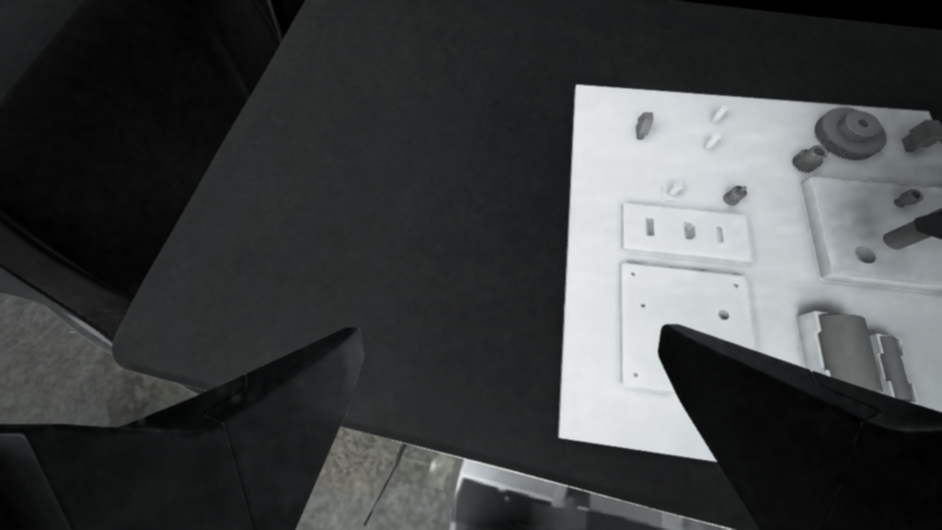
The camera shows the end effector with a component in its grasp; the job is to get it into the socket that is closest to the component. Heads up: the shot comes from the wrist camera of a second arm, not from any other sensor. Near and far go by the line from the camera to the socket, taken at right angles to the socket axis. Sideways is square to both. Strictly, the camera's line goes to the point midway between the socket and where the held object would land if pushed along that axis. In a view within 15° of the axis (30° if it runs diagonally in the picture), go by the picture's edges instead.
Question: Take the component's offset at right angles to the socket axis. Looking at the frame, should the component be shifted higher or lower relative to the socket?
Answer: Lower
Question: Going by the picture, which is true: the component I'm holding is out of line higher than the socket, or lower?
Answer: higher
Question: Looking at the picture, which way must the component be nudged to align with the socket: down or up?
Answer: Down
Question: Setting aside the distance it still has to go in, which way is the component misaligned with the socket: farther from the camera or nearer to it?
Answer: Farther
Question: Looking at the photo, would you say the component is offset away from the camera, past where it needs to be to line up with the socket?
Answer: Yes
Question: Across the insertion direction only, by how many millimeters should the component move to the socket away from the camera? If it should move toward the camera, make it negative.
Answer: -1.6 mm
